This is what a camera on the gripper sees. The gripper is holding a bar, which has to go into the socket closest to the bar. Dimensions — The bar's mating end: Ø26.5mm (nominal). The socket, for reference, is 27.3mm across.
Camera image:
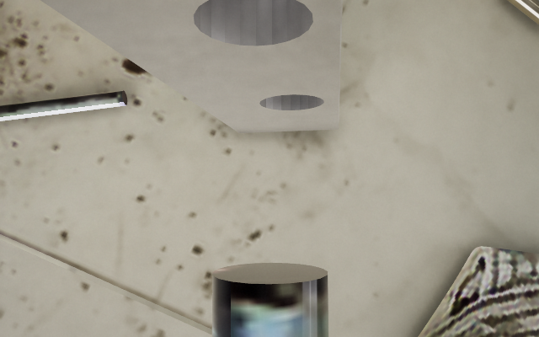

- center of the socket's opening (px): x=253, y=22
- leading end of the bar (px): x=270, y=271
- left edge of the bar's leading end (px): x=212, y=272
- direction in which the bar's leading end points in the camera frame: [-0.01, -1.00, 0.08]
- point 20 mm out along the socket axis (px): x=254, y=107
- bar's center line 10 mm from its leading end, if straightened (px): x=270, y=315
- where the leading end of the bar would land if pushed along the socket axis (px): x=267, y=31
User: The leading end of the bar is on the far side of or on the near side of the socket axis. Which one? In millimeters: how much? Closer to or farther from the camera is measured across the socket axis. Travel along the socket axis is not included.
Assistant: 4.5 mm to the far side
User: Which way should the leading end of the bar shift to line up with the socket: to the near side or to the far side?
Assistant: near side
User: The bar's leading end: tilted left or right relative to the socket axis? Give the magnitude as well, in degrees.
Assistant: 0 degrees
